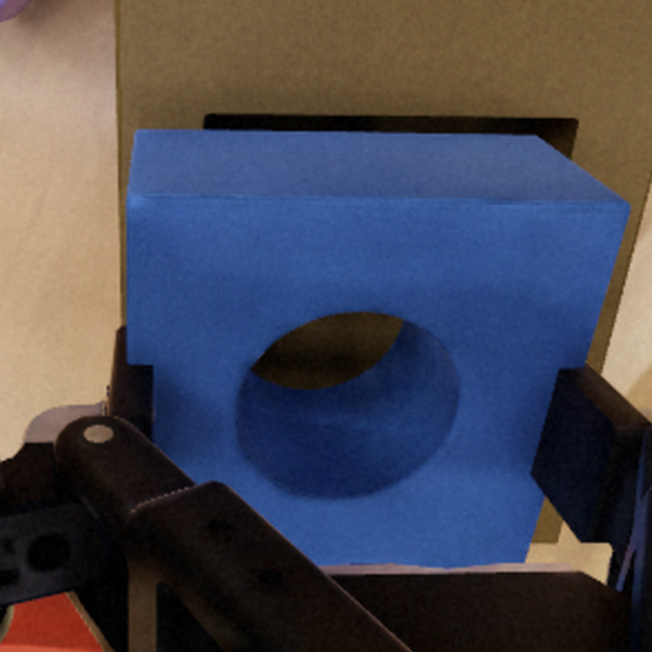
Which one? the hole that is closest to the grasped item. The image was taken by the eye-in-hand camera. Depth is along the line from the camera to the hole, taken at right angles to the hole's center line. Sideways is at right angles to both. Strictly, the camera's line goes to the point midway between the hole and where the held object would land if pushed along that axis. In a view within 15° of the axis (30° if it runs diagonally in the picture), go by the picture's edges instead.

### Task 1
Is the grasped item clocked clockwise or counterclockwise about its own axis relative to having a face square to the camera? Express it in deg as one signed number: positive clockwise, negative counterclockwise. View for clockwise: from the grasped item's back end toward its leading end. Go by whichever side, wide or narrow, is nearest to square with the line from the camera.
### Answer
23
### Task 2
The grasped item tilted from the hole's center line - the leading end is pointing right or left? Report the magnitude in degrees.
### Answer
0°
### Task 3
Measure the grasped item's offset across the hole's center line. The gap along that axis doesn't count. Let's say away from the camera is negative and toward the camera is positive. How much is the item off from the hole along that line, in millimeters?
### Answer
+7 mm
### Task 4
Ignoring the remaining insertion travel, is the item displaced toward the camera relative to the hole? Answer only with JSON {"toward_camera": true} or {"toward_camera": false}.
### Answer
{"toward_camera": true}
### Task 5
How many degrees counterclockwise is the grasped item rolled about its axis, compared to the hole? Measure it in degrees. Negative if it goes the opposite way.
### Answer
-1
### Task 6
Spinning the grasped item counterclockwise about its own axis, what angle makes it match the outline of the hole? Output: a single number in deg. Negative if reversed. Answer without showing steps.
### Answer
1
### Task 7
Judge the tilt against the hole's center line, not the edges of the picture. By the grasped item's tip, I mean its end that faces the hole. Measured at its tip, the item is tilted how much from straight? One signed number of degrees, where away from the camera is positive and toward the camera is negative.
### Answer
-4°
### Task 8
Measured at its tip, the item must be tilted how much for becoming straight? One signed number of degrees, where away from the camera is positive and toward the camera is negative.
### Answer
+4°
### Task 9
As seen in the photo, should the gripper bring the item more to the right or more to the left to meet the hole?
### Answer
It should bring it more to the right.
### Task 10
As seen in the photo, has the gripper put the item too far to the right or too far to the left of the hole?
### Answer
It has put it too far to the left.
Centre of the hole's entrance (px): (370, 290)
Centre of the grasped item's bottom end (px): (316, 312)
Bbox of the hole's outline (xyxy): [195, 113, 580, 439]
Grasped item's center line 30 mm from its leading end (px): (343, 390)
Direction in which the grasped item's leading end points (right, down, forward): [-0.02, -0.50, 0.87]
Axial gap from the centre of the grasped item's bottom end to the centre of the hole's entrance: 14 mm
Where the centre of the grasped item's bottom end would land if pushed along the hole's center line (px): (308, 287)
